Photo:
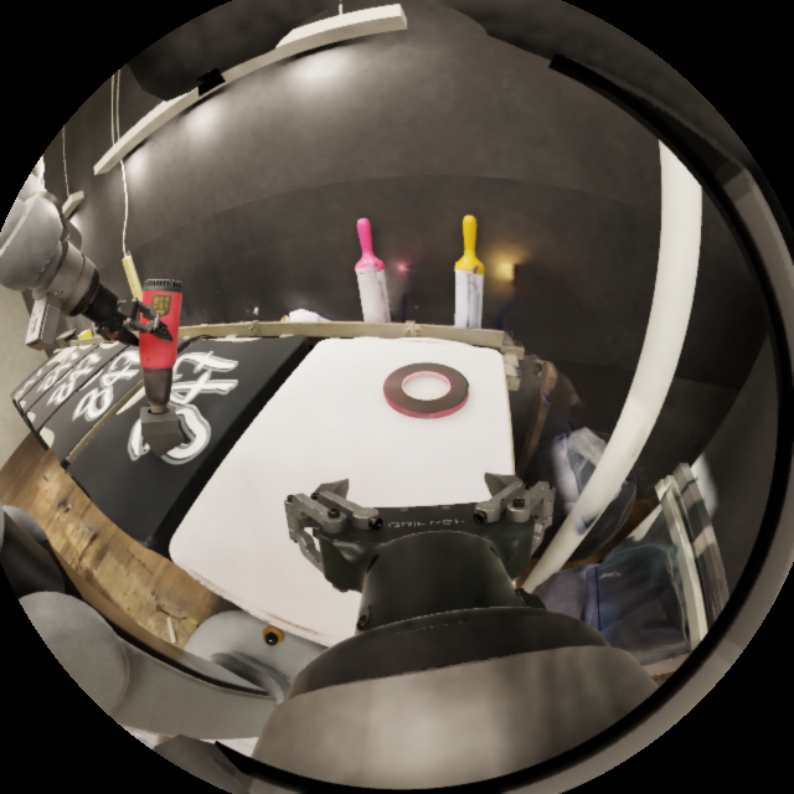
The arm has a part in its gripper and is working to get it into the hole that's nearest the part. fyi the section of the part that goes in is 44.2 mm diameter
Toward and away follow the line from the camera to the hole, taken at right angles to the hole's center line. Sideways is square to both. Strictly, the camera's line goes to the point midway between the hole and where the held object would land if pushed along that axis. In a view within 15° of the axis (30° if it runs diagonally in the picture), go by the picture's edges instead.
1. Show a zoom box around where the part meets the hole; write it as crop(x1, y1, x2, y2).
crop(90, 310, 220, 440)
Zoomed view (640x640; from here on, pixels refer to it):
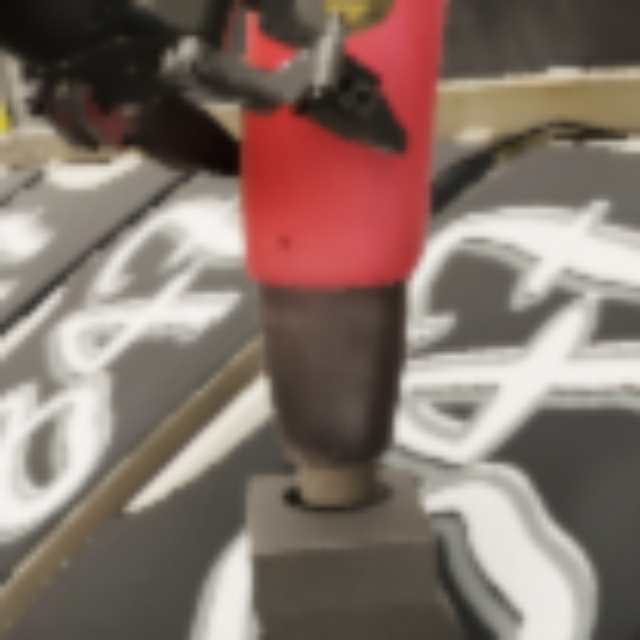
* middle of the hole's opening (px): (338, 494)
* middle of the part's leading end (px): (340, 493)
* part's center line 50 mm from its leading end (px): (334, 359)
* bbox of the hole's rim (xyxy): [282, 477, 394, 511]
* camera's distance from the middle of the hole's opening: 60.6 cm
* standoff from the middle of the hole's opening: 3.9 mm

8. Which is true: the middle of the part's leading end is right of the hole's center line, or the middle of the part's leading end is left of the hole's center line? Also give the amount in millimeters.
Hard to tell from this view: probably between 9.0 mm left and 2.0 mm right. A closer look or another angle would help.
